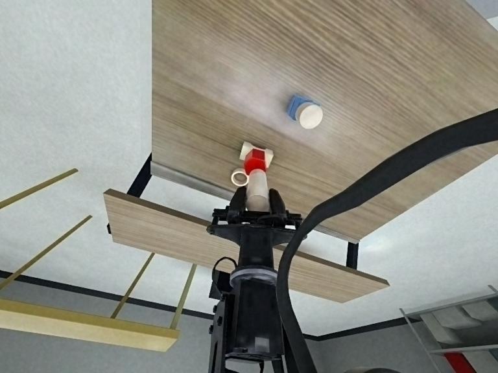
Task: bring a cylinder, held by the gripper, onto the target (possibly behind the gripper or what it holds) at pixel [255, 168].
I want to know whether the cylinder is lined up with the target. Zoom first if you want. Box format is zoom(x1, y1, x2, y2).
zoom(220, 150, 320, 250)
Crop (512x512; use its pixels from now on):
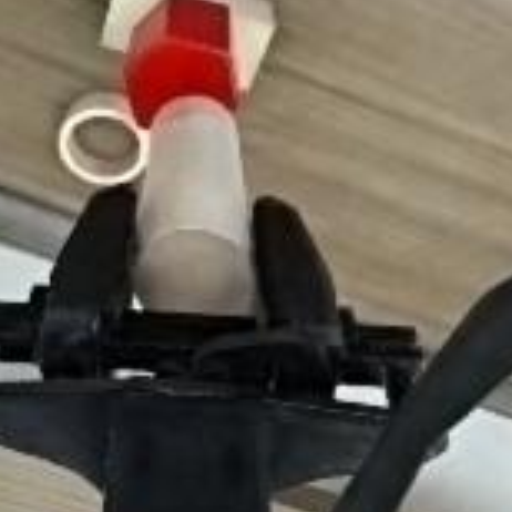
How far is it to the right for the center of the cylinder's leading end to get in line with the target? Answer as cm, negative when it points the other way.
-0.5
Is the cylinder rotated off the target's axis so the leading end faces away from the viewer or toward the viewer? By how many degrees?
9 degrees away
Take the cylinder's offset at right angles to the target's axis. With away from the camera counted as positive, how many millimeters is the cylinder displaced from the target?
14 mm
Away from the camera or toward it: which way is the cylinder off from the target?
away
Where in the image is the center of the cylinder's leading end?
[193, 134]
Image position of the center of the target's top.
[181, 92]
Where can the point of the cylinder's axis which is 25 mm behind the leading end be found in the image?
[192, 166]
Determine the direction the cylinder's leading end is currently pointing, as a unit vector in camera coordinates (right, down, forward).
[0.07, -0.45, 0.89]
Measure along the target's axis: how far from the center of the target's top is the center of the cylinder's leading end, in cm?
0.5 cm
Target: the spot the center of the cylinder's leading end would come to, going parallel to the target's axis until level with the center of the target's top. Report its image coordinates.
[193, 127]
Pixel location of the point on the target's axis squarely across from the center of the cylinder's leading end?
[180, 99]
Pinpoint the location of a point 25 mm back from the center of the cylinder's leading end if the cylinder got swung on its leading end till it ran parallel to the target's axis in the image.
[192, 176]
